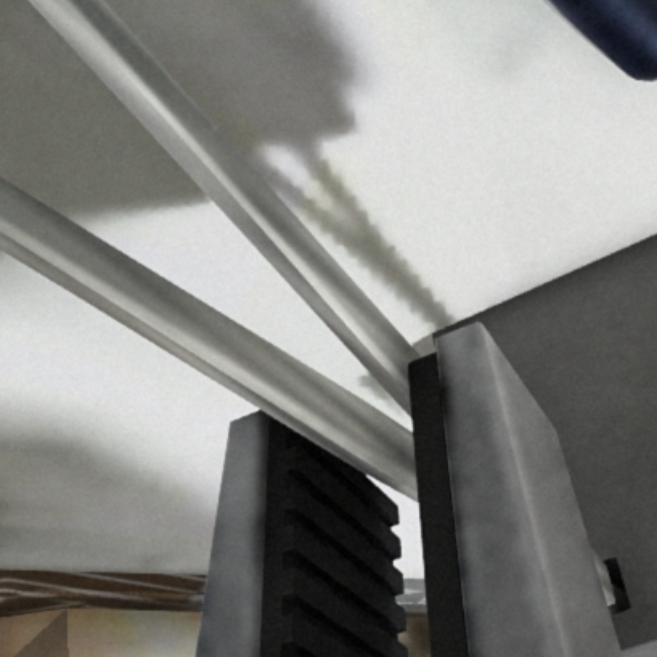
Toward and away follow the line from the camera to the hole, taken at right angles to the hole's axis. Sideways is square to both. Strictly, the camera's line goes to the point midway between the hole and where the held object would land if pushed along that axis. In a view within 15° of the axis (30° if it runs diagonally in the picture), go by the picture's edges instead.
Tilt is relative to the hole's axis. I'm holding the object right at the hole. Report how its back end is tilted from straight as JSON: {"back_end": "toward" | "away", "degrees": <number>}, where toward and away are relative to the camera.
{"back_end": "away", "degrees": 3.1}

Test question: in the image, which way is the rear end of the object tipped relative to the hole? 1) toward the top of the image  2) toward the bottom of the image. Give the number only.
1
